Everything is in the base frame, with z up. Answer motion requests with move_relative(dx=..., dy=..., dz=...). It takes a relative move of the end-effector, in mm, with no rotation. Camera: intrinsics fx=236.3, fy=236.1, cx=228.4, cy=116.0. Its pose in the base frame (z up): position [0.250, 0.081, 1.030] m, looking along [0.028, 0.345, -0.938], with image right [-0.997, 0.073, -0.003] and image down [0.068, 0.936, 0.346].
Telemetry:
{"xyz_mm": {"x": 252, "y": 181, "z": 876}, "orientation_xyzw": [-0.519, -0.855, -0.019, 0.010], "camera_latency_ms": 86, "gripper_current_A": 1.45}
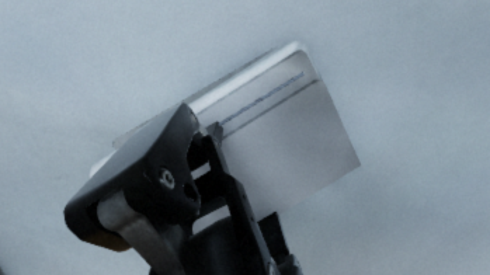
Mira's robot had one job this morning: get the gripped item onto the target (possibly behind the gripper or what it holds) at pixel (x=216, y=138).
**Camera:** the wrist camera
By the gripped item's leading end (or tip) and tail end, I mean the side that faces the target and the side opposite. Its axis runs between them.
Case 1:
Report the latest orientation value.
[-0.519, -0.855, -0.019, 0.010]
